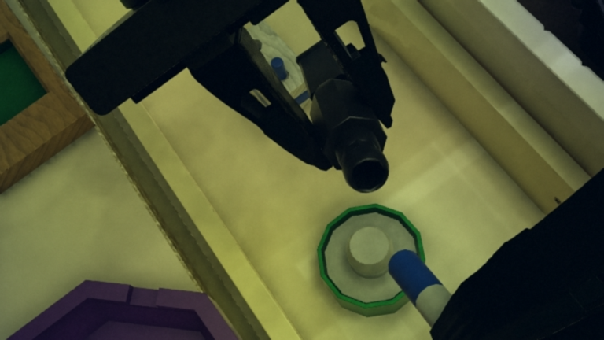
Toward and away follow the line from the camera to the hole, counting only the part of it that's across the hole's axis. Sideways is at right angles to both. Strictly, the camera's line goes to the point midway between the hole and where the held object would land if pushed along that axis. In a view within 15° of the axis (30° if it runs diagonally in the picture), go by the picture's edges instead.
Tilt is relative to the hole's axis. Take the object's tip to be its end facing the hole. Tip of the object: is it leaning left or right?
Left.
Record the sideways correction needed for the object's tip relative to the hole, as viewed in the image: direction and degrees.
Right, 11°
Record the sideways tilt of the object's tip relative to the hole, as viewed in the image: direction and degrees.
Left, 11°
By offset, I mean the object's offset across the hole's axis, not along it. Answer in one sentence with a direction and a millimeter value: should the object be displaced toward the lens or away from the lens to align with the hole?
It should be displaced 4.9 mm toward the lens.
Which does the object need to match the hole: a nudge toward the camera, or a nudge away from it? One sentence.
It needs a nudge toward the camera.
